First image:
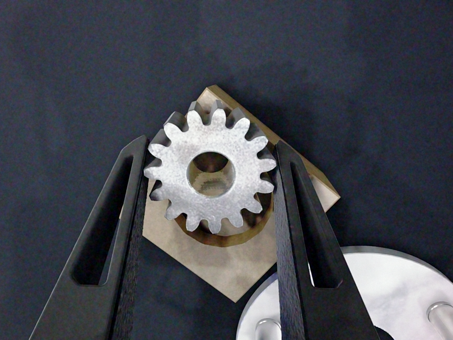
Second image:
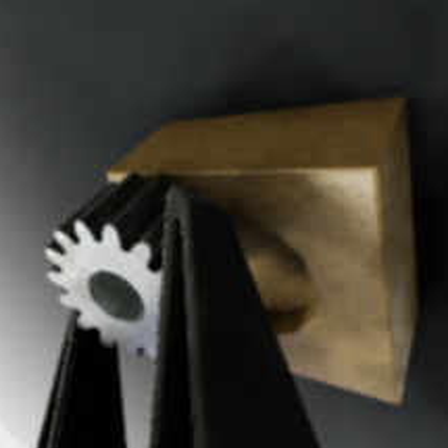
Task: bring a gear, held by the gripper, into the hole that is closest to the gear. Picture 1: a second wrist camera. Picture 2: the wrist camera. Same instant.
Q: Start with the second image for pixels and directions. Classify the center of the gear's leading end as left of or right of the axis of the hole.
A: Left

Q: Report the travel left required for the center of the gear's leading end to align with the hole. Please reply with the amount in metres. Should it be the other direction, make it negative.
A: -0.021

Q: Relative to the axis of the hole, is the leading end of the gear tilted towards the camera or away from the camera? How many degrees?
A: Away, 7°

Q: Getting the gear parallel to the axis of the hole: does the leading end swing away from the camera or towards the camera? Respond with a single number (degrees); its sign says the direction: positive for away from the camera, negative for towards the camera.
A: -7

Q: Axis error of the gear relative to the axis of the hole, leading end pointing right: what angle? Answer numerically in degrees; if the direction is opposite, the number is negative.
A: -2
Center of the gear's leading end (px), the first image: [210, 154]
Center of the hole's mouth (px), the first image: [220, 199]
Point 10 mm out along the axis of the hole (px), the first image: [218, 209]
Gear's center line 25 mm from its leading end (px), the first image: [210, 174]
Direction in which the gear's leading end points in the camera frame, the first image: [-0.05, -0.30, 0.95]
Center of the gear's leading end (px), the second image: [162, 238]
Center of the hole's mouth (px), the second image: [231, 275]
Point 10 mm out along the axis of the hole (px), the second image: [215, 300]
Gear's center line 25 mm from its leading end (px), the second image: [115, 297]
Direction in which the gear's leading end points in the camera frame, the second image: [0.51, -0.48, 0.72]
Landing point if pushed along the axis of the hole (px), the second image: [170, 229]
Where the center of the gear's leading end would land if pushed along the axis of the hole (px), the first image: [211, 151]

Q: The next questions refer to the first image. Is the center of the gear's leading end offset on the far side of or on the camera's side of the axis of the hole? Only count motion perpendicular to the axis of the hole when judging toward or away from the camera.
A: Camera's side

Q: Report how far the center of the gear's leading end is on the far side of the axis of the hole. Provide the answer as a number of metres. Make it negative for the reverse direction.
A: -0.018
